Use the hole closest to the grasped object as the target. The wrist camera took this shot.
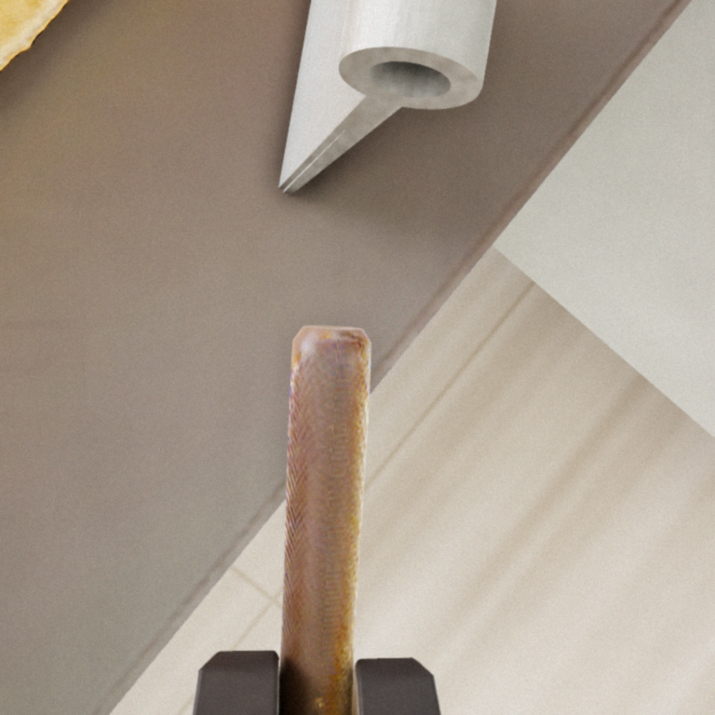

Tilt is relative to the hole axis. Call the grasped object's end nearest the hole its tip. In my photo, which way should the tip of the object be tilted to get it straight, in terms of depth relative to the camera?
Away from the camera
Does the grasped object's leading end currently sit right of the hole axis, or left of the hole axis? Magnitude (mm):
left, 3.7 mm
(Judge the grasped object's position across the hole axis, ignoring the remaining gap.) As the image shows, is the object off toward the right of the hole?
No
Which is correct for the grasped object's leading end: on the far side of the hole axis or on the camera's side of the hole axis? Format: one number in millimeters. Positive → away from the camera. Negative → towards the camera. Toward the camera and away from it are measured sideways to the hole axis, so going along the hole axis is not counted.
-0.3
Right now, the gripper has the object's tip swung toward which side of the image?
Left
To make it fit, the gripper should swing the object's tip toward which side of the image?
Right
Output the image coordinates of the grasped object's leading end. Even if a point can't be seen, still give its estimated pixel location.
(333, 327)
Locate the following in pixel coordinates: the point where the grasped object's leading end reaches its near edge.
(332, 330)
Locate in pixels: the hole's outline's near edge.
(413, 62)
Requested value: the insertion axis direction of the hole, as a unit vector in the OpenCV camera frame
[0.17, -0.99, 0.05]
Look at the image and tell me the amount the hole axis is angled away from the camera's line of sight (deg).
67°
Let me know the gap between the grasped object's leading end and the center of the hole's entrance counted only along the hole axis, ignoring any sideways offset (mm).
27.9 mm
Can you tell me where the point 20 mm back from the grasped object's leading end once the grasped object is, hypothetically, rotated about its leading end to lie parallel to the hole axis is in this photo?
(301, 514)
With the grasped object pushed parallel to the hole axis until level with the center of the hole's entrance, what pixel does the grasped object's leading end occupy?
(376, 73)
